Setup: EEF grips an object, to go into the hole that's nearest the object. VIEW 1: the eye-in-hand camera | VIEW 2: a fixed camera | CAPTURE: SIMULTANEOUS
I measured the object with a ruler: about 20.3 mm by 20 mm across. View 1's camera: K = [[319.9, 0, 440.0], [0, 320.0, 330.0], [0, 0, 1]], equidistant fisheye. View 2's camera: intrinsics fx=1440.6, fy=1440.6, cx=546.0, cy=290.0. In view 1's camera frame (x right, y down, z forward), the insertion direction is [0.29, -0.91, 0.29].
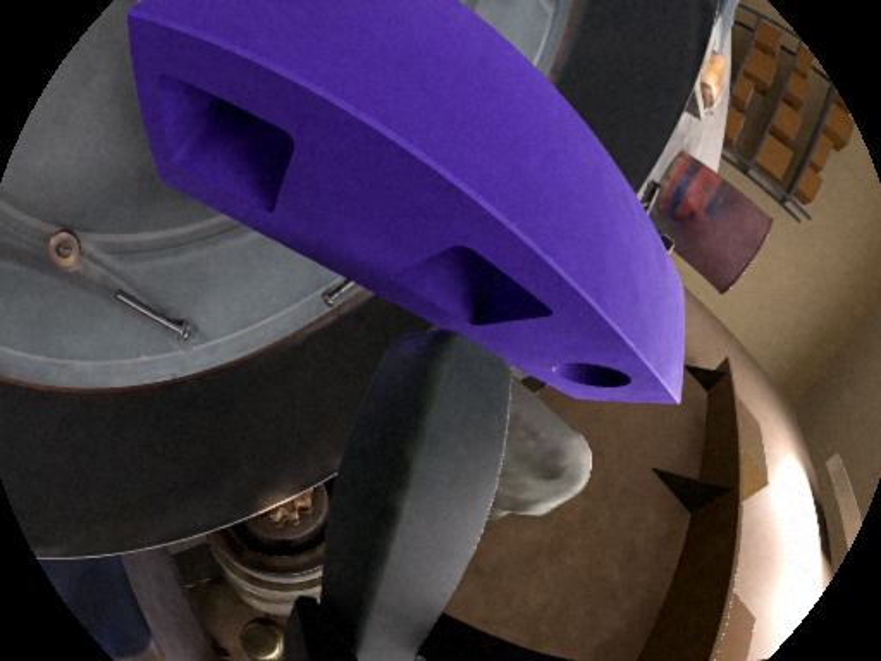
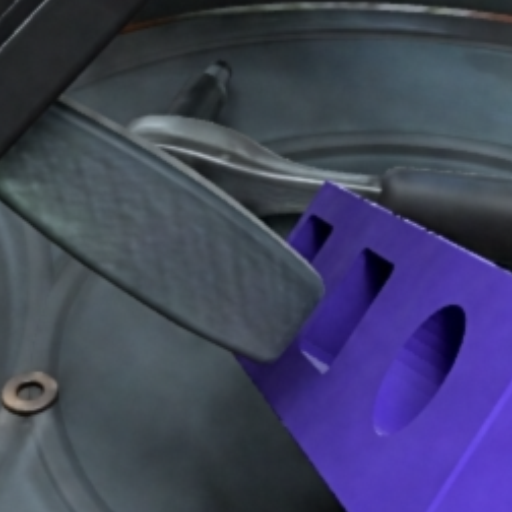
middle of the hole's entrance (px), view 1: (469, 294)
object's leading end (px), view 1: (454, 342)
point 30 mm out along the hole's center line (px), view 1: (414, 474)
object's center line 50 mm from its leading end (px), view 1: (378, 599)
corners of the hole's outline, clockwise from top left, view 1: (387, 277), (462, 241), (557, 315), (473, 326)
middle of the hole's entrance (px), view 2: (345, 308)
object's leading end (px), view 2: (297, 320)
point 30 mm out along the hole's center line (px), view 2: (192, 211)
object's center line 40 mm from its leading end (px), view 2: (84, 180)
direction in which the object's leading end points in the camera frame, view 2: [0.74, 0.54, 0.40]
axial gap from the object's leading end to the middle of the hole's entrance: 0.0068 m
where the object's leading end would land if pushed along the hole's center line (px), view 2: (331, 341)
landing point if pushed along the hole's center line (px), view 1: (464, 309)

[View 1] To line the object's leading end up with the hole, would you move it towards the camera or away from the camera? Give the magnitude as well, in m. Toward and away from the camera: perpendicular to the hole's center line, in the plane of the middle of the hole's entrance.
towards, 0.0069 m

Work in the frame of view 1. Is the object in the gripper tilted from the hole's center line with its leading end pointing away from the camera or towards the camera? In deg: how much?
away, 1 deg

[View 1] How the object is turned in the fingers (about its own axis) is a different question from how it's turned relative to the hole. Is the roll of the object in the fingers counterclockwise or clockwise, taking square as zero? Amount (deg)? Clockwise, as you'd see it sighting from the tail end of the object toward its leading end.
clockwise, 3 deg

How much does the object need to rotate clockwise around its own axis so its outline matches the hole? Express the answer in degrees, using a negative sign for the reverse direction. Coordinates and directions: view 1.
-3

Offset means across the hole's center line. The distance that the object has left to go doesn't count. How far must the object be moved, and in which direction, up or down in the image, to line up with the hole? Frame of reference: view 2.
5.9 mm up
